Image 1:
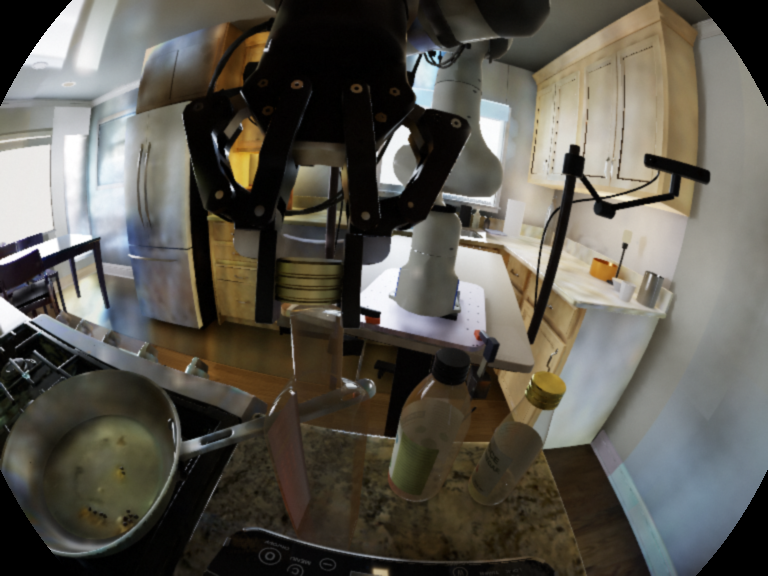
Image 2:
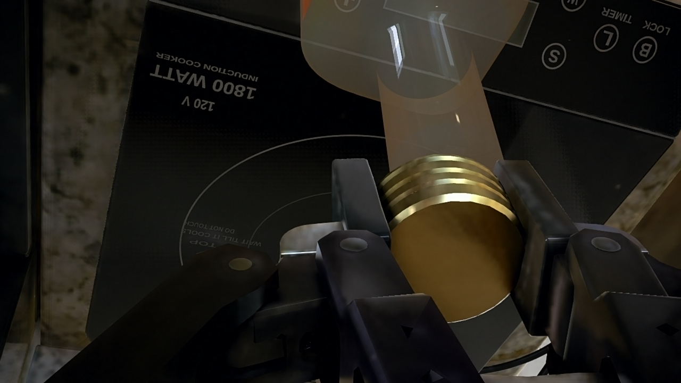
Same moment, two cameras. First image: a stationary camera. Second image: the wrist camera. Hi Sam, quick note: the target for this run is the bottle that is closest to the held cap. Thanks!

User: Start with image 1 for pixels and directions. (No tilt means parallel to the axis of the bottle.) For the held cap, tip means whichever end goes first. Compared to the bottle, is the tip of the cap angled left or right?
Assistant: Left.
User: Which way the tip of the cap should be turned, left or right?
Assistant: It should be turned to the right.
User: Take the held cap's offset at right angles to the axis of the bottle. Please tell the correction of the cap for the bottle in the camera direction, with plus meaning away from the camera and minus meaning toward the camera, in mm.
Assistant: +3 mm
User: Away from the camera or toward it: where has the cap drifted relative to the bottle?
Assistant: Toward it
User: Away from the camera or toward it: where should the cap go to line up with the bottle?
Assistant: Away from it
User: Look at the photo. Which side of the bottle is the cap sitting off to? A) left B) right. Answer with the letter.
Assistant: A
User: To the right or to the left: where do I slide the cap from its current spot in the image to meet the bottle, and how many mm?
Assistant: To the right, 4 mm
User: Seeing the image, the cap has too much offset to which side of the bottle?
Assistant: The left
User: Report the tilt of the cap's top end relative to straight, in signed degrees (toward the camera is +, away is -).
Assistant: -13.9°
